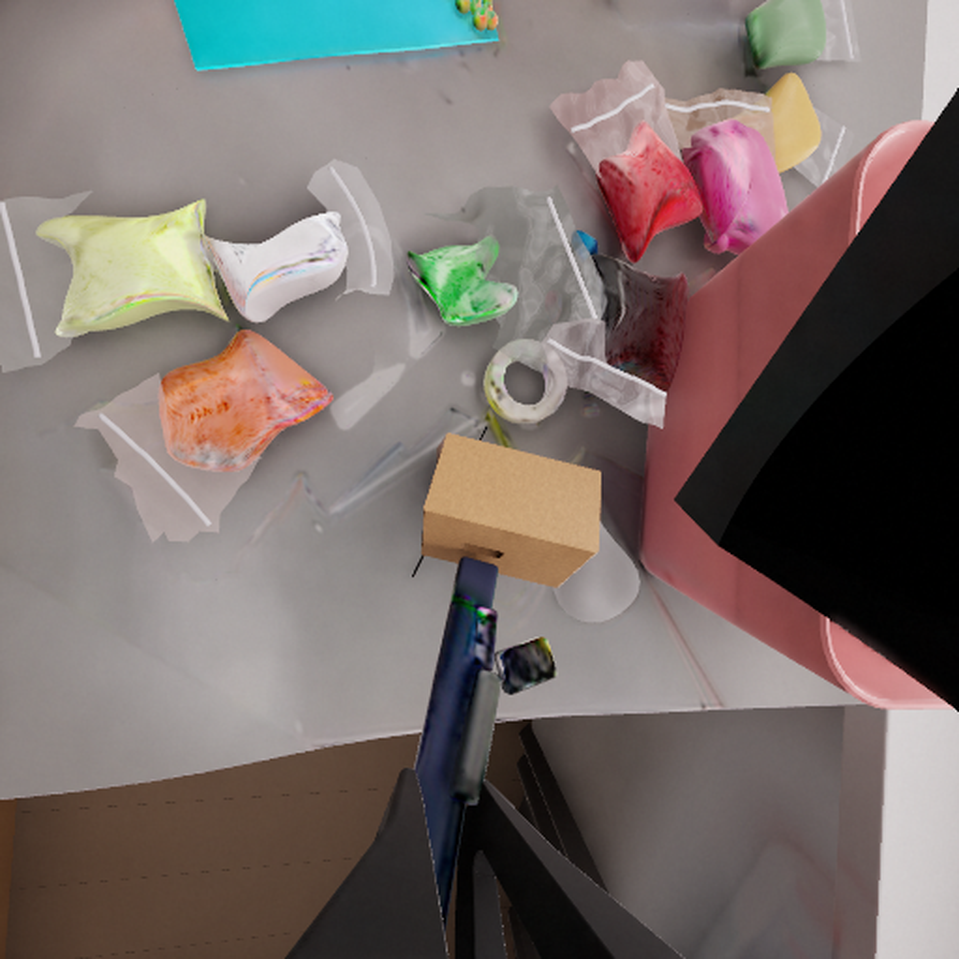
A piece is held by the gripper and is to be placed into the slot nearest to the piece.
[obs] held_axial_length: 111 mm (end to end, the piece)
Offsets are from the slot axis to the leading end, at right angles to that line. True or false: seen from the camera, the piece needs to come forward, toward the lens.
True
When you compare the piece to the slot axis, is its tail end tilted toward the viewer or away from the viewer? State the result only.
toward
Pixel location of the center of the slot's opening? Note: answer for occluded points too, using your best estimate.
(481, 550)
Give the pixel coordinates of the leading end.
(479, 562)
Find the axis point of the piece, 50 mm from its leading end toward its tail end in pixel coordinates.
(445, 727)
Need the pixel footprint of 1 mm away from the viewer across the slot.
1.1
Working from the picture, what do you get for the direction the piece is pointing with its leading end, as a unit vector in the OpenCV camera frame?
[0.19, -0.79, 0.58]
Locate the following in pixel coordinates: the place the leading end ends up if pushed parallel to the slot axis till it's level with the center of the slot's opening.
(481, 554)
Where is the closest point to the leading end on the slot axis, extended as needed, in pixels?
(480, 558)
